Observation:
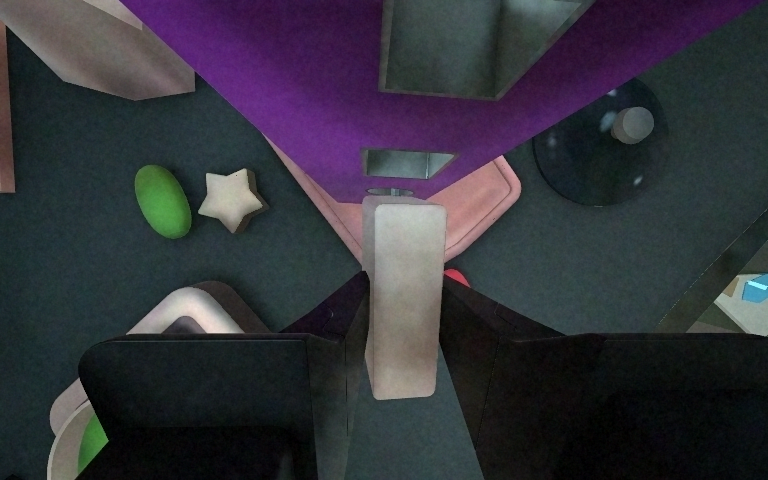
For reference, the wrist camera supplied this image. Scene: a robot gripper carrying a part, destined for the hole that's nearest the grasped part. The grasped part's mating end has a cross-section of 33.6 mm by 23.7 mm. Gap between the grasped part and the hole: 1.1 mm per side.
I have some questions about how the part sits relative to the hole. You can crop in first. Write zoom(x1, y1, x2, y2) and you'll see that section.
zoom(200, 100, 570, 470)
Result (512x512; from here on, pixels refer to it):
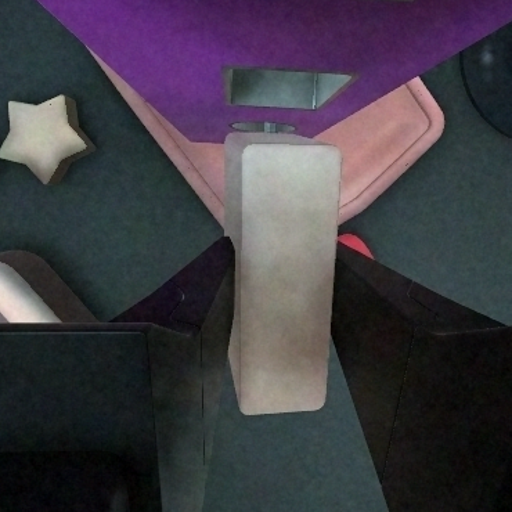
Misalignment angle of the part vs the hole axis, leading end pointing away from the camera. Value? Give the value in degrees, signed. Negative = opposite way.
-12
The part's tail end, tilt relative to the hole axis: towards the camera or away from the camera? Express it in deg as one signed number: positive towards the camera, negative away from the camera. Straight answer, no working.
-12
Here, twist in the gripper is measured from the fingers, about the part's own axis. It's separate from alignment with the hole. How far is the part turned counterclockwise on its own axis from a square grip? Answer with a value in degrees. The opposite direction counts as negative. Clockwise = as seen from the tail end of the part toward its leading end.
-9
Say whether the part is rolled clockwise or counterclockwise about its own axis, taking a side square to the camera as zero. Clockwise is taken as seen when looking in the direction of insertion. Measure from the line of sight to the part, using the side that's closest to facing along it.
clockwise
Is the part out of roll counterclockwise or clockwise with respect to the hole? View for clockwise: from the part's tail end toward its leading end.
clockwise
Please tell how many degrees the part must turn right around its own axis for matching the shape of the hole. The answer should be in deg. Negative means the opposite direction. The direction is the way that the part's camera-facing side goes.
-9
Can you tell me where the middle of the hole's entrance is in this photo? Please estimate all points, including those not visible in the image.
(281, 92)
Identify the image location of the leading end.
(276, 136)
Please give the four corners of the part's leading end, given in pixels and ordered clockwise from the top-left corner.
(225, 130), (298, 131), (343, 143), (243, 143)
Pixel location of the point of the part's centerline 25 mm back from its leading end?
(272, 227)
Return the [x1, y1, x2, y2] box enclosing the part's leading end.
[225, 130, 343, 143]
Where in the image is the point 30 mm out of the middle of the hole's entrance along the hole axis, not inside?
(274, 210)
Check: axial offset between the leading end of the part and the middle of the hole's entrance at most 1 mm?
no
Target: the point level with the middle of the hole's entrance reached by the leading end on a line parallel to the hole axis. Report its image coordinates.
(278, 94)
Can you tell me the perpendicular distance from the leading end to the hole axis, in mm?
1.7
